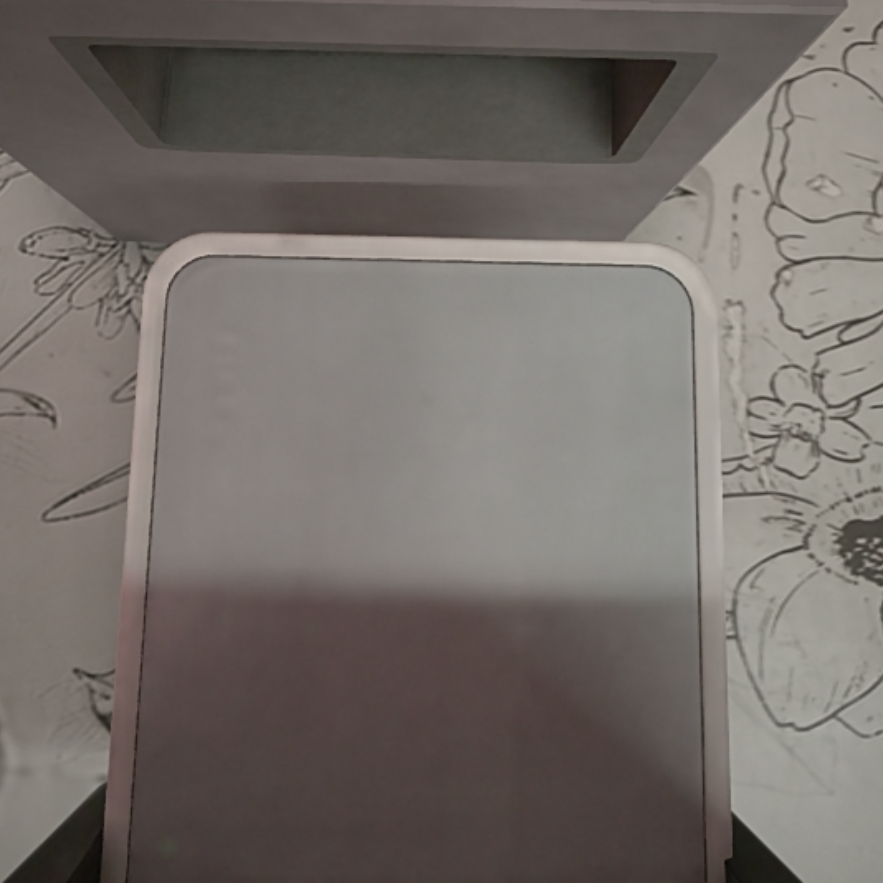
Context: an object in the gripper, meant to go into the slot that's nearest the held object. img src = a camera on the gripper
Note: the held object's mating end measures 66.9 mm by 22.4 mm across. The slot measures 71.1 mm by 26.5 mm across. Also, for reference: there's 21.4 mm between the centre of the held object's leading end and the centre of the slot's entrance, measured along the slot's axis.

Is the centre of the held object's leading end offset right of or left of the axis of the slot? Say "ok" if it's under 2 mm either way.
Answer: right
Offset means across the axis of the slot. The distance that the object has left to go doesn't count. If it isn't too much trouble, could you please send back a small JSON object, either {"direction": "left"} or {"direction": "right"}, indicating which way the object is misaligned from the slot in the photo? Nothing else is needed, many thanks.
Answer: {"direction": "right"}
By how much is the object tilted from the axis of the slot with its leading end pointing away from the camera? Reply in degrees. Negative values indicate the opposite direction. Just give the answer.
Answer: -2
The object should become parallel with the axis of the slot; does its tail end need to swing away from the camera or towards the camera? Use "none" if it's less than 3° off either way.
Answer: none
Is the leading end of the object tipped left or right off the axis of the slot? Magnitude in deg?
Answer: 1° left
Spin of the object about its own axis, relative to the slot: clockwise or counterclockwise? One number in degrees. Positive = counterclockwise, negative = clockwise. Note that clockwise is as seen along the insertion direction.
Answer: -1
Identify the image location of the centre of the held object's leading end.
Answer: (426, 259)
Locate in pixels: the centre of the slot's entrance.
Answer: (382, 109)
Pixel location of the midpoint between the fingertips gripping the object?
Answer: (411, 826)
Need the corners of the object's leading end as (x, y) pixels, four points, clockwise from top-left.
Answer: (172, 229), (689, 241), (627, 283), (221, 273)
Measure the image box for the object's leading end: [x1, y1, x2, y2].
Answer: [172, 229, 689, 283]
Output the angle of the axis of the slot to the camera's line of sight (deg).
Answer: 61
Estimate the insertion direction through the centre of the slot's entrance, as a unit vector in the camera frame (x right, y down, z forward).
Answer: [0.05, -0.99, 0.16]
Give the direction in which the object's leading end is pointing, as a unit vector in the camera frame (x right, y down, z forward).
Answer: [0.03, -0.99, 0.12]
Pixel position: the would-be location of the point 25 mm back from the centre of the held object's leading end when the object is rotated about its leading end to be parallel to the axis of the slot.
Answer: (418, 449)
